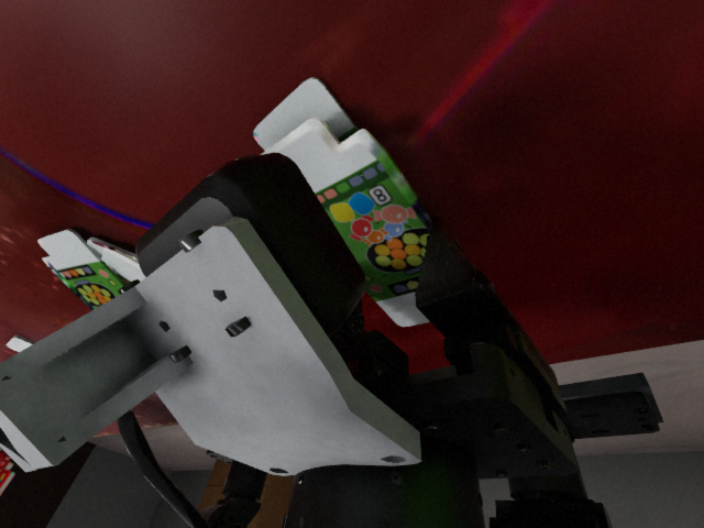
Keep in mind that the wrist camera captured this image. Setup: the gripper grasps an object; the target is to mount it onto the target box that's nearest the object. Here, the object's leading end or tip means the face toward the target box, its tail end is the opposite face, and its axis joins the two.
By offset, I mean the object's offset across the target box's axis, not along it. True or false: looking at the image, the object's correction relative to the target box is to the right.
False

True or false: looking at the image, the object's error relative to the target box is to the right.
True

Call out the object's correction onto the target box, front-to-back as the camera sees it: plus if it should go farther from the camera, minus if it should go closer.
+1 mm

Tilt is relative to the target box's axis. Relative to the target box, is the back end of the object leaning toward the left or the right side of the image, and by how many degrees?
Toward the left side, 8 degrees

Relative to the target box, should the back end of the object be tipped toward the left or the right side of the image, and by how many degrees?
Toward the right side, 8 degrees

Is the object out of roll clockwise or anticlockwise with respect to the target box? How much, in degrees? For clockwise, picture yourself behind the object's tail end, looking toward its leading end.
anticlockwise, 1 degree

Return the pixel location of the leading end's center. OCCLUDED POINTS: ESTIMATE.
(379, 239)

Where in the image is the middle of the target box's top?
(355, 212)

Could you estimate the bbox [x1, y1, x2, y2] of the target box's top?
[253, 84, 453, 284]

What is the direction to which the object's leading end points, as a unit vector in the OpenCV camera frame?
[0.27, -0.69, 0.68]
